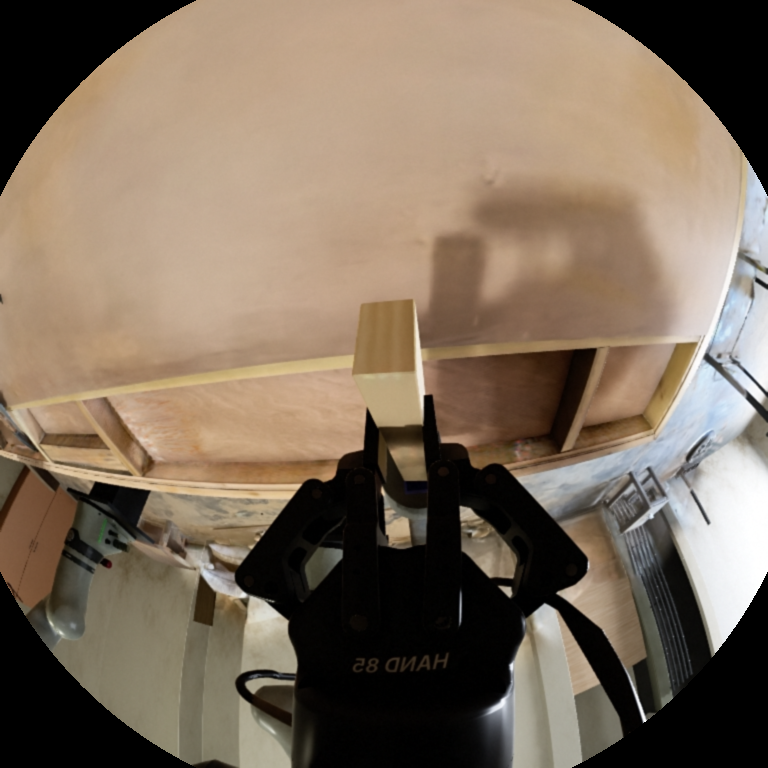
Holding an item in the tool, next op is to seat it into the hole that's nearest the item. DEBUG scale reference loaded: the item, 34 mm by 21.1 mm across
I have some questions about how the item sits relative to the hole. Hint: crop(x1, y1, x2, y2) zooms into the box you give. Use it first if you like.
crop(310, 310, 510, 510)
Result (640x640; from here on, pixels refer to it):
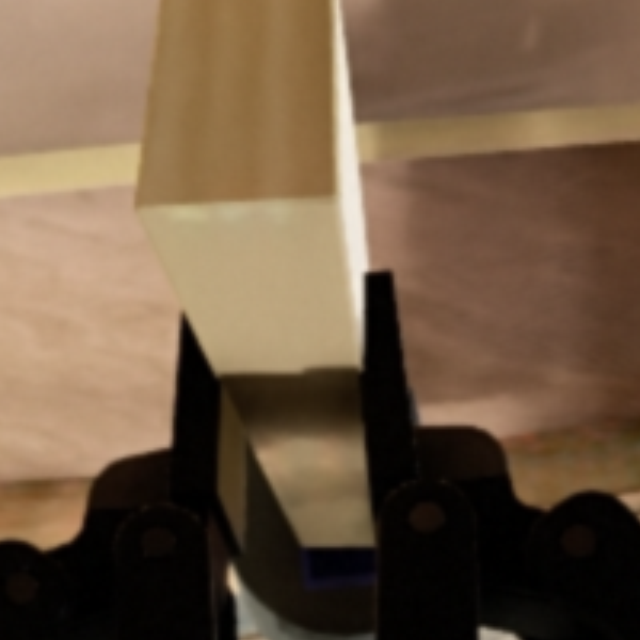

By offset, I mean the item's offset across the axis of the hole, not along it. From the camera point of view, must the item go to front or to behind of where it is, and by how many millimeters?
To front, 2 mm

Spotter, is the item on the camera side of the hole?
No

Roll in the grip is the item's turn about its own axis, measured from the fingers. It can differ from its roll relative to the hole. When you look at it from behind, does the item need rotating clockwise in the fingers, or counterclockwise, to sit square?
counterclockwise

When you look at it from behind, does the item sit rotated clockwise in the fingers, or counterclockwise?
clockwise

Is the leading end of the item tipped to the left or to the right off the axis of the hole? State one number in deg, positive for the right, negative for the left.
4

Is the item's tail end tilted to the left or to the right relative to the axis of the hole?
Left

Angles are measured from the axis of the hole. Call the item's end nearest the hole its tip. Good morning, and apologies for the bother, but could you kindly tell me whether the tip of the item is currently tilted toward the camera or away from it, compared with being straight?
Away

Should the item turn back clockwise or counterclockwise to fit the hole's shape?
counterclockwise

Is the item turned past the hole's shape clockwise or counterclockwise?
clockwise

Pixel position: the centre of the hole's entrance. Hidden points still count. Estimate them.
(347, 514)

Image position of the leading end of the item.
(342, 484)

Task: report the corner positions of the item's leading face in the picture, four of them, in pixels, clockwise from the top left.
(303, 424), (381, 422), (383, 546), (301, 547)

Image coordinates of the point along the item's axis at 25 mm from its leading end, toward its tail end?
(336, 456)

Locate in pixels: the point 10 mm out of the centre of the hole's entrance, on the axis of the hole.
(347, 501)

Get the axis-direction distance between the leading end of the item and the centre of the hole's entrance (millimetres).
16

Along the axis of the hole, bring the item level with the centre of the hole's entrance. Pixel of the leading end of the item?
(342, 506)

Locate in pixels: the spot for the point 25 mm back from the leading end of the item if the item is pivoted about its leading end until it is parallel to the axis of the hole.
(343, 443)
